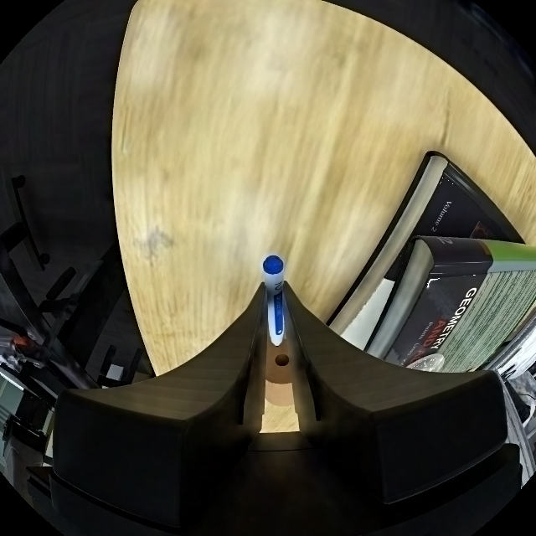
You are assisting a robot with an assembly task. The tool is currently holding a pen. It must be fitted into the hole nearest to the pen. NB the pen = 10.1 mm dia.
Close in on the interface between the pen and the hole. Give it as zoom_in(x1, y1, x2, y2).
zoom_in(240, 300, 340, 400)
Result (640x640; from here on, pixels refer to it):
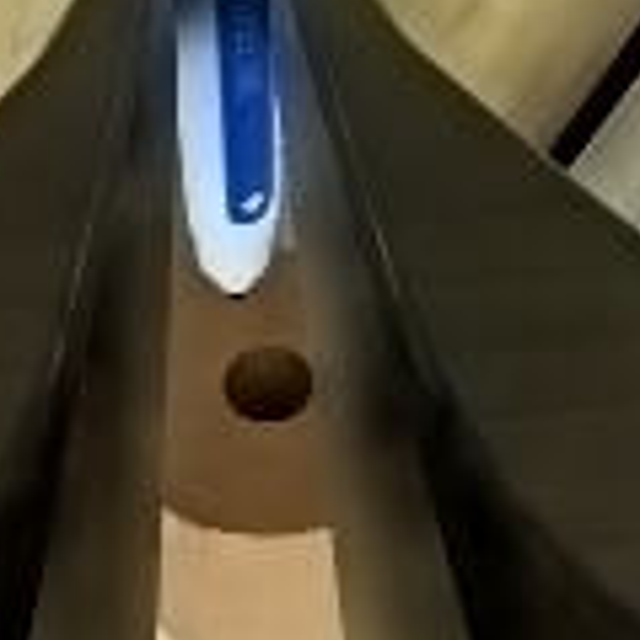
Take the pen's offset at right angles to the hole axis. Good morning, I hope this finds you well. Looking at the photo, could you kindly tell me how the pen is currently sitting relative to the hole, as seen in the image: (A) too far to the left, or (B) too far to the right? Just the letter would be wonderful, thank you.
A
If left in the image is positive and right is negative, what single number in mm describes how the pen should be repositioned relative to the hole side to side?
-3.3 mm
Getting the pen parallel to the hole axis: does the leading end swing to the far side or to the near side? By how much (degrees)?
10° to the near side
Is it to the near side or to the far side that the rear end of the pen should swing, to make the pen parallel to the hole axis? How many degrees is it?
10° to the far side
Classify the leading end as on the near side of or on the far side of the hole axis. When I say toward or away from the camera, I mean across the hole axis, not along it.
Far side
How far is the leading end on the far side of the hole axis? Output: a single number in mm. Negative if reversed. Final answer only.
9.5
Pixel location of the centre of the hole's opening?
[268, 383]
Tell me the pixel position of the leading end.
[236, 295]
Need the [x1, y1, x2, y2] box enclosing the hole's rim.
[222, 346, 314, 422]
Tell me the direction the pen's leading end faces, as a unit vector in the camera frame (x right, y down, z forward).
[0.05, 0.69, 0.72]
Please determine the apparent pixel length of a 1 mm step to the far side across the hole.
6.6
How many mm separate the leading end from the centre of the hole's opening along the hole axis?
6.8 mm
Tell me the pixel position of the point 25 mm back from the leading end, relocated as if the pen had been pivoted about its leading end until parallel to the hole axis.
[227, 174]
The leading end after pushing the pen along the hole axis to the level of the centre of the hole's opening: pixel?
[238, 324]
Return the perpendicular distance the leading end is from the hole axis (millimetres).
10.1
